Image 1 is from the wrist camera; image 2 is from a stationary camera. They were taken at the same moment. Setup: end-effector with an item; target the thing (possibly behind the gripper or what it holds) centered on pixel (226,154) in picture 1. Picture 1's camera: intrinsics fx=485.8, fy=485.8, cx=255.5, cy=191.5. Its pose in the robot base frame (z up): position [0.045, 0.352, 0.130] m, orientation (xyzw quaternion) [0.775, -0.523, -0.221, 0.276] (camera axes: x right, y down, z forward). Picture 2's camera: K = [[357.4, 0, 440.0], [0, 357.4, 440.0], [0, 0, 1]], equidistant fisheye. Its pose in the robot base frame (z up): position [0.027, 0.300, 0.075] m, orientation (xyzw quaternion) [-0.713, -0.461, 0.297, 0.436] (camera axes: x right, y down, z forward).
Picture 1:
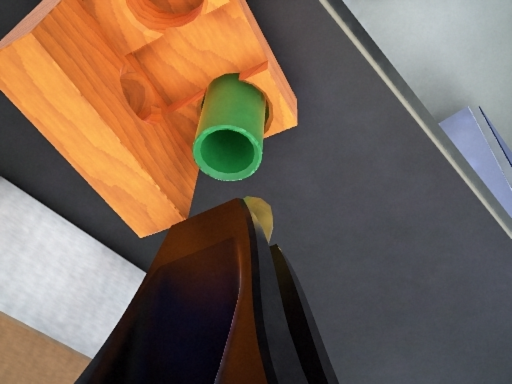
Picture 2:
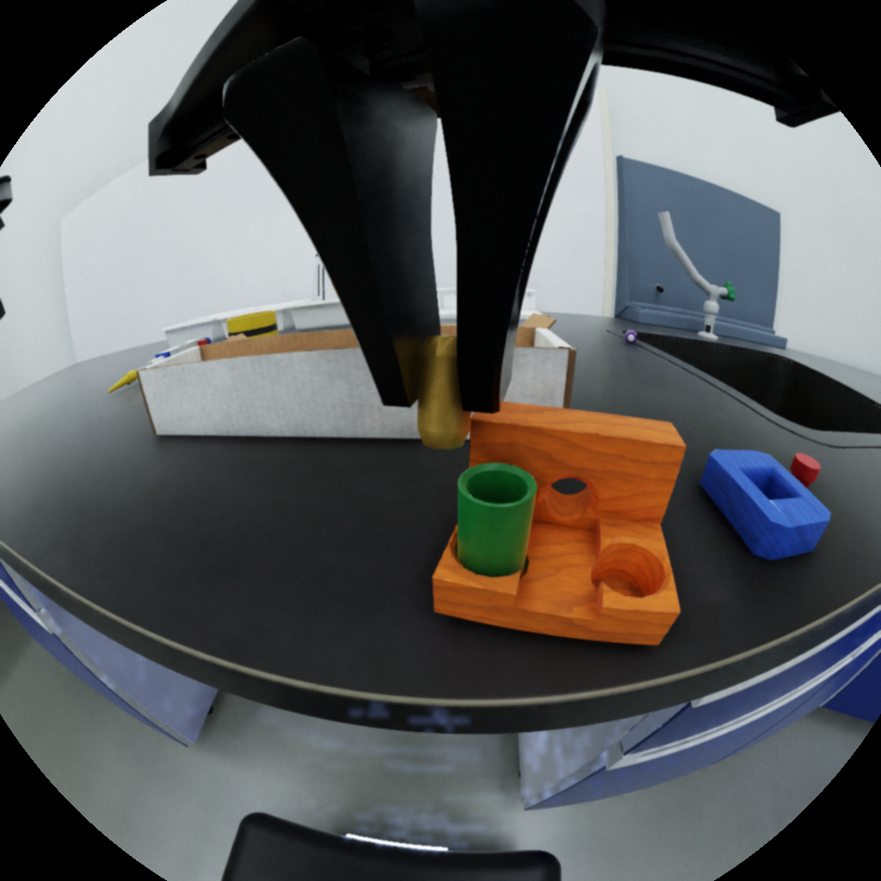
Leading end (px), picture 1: [255, 207]
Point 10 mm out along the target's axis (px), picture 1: [222, 179]
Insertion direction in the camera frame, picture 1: [0.05, -0.66, 0.75]
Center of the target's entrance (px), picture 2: [497, 481]
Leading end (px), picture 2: [442, 444]
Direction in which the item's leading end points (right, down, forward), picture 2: [-0.03, 0.97, 0.24]
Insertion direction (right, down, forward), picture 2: [0.02, 0.90, 0.44]
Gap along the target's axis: 9.0 mm
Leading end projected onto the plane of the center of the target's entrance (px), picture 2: [443, 479]
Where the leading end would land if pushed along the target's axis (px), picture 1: [257, 184]
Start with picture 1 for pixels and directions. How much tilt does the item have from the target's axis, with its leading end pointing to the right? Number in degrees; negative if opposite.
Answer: 10
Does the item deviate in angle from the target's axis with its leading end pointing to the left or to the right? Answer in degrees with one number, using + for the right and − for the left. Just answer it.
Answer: 10
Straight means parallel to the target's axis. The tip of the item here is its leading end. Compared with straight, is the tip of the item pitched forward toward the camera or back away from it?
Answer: The tip is pitched forward toward the camera.
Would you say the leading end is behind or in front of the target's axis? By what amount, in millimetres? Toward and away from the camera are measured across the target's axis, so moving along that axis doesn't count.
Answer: Behind, 8.6 mm
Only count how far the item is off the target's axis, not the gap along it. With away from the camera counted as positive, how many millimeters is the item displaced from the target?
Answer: 8.6 mm
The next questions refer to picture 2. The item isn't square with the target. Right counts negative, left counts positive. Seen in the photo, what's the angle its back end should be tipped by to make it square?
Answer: 2°
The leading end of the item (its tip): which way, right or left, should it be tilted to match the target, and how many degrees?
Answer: Right, 2°
